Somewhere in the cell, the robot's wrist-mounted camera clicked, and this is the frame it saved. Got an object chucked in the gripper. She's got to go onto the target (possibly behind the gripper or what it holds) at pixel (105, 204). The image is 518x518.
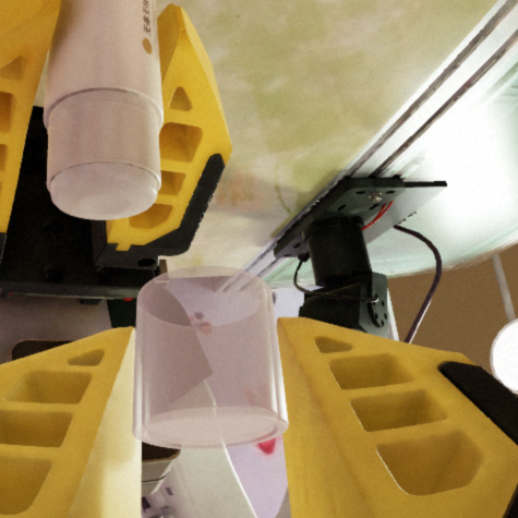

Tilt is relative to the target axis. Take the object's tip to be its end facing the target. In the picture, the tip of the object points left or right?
right

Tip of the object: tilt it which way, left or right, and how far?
5° to the left

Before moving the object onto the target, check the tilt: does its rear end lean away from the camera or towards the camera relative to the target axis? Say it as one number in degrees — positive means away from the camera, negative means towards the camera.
-16

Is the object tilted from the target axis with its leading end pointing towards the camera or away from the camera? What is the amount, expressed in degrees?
Away, 16°

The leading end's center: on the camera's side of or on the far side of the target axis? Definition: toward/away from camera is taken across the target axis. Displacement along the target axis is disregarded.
Far side

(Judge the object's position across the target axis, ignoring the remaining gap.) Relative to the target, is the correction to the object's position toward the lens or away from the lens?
Toward the lens

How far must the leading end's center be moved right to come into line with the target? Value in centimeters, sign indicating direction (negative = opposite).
-1.71

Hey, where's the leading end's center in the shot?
(204, 300)

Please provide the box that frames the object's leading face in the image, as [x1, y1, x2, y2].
[137, 264, 271, 328]

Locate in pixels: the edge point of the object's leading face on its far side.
(201, 328)

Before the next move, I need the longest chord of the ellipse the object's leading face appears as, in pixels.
135 px

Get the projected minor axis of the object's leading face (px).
63 px

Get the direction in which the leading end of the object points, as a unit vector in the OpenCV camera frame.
[-0.04, -0.73, 0.69]

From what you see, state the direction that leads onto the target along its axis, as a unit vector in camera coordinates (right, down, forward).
[-0.12, -0.88, 0.45]

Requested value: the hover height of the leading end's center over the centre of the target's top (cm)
1.90 cm

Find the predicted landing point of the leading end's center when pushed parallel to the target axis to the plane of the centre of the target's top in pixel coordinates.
(193, 208)
